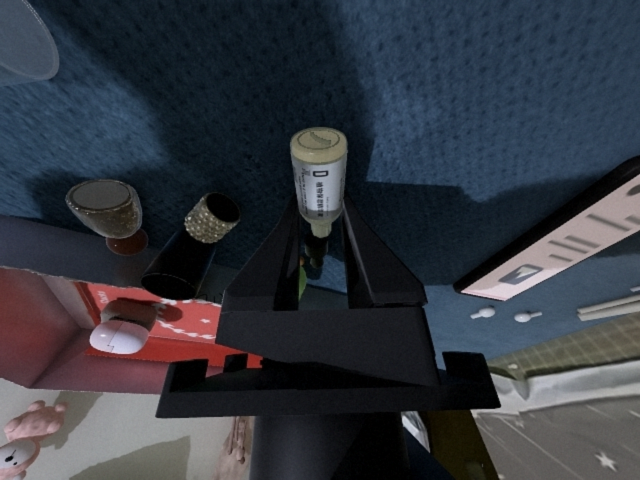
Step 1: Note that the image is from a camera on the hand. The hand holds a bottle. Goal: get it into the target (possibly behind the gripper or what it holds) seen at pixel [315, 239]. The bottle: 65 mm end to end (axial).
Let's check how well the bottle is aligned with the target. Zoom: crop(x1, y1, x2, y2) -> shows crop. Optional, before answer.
crop(270, 160, 390, 280)
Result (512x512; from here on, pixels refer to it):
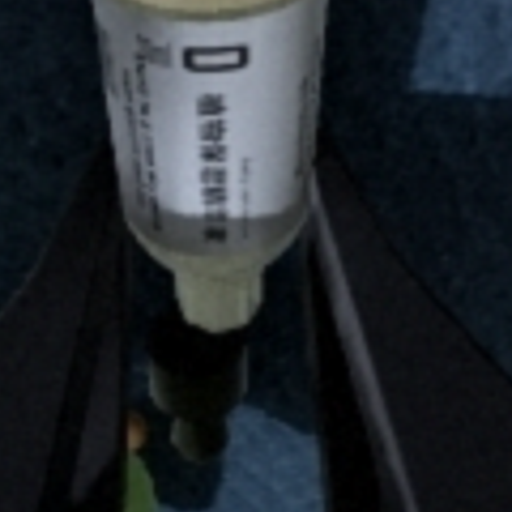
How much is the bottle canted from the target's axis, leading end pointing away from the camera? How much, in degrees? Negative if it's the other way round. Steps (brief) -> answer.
Leading end at [219, 300]
50 mm back along its center line: [210, 29]
If it were straight, that would be at [208, 4]
The difference has a component of 21.5 px closer to the camera
At about 3.4 px/mm, that's 21.5 / 3.4 = 6.3 mm
Its rear end leans asin(6.3 / 50) = 7° that way, so its leading end points farther from the camera
So: 7
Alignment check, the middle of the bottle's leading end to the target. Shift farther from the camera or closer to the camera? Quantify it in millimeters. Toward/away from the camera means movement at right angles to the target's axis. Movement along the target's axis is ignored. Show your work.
Leading end at [219, 300], target at [195, 340]
Gap along the axis ≈ 11.5 mm
Pushed straight in, it lands at [220, 349]
Its miss has a component of 9.7 px closer to the camera
Scale that way ≈ 3.92 px/mm
Offset = 9.7 / 3.92 = 2.5 mm
So: 2.5 mm farther
